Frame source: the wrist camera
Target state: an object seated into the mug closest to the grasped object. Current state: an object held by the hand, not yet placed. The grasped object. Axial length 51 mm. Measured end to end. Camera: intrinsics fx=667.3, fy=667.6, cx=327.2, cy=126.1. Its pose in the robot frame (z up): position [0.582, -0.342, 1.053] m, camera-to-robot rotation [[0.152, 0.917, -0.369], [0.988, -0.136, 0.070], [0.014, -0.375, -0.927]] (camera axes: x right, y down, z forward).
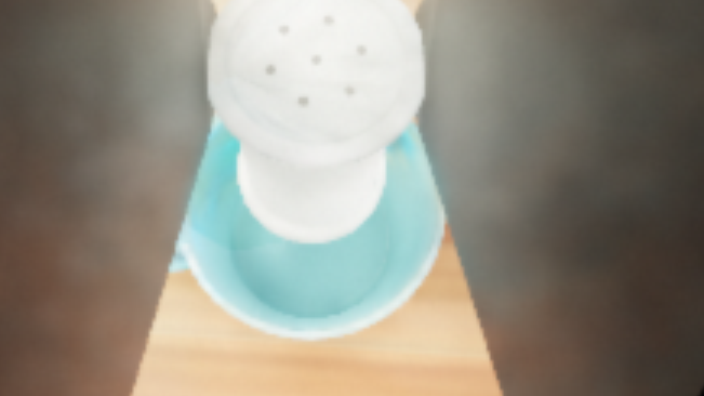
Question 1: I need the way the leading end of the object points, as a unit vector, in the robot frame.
[-0.02, -0.02, -1.00]
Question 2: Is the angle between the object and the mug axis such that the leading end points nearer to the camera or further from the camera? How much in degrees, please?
Further, 1 deg
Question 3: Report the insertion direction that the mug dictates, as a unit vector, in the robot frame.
[0.00, 0.00, -1.00]
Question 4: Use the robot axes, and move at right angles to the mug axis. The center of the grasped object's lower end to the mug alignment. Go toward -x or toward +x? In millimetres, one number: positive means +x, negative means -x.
2.3
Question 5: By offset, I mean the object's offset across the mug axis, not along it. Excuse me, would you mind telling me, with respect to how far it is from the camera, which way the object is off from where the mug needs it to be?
Too far from the camera
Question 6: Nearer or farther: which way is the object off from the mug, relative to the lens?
Farther
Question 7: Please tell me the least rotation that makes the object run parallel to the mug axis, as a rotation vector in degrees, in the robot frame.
[1, -1, 0]
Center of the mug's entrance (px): [311, 197]
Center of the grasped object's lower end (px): [311, 171]
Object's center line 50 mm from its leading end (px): [316, 60]
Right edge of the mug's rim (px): [438, 193]
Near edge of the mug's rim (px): [314, 329]
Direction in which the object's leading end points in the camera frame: [-0.03, 0.36, 0.93]
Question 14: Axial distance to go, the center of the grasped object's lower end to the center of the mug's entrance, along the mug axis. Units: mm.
Can't tell exactly at this size: roughly 0 to 13 mm. A closer look would settle it.
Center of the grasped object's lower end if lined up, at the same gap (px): [310, 182]
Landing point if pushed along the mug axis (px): [312, 186]
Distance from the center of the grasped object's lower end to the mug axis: 2.4 mm
